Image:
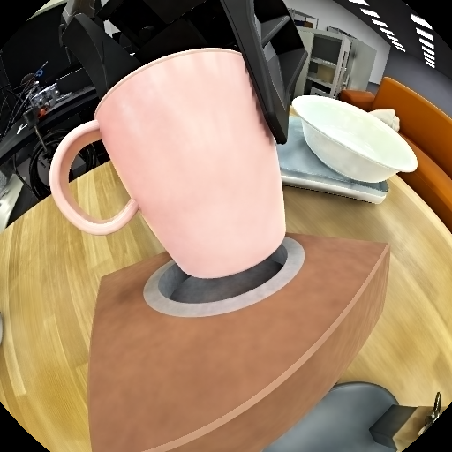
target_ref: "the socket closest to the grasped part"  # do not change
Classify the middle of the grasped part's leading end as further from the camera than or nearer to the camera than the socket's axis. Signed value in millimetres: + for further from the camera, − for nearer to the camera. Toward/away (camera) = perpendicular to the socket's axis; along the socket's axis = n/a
6
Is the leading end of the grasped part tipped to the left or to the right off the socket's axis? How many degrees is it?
right, 6°
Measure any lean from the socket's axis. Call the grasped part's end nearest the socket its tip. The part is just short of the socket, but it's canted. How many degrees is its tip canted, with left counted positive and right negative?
-6°
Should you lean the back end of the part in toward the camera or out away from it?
away
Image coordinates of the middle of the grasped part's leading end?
x=231, y=244
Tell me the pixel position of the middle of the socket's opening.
x=220, y=263
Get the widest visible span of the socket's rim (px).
134 px
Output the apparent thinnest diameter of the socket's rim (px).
55 px
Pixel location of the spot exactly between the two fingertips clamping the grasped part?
x=190, y=160
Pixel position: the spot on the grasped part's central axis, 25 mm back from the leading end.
x=210, y=190
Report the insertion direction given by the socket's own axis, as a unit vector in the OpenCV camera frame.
[0.25, 0.94, 0.21]
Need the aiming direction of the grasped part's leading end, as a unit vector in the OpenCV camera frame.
[0.34, 0.88, 0.35]
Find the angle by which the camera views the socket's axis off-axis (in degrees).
68°
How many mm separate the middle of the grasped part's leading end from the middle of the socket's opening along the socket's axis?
5 mm
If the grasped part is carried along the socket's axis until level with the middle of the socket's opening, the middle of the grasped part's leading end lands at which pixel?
x=234, y=254
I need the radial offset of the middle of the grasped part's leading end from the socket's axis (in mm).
9 mm
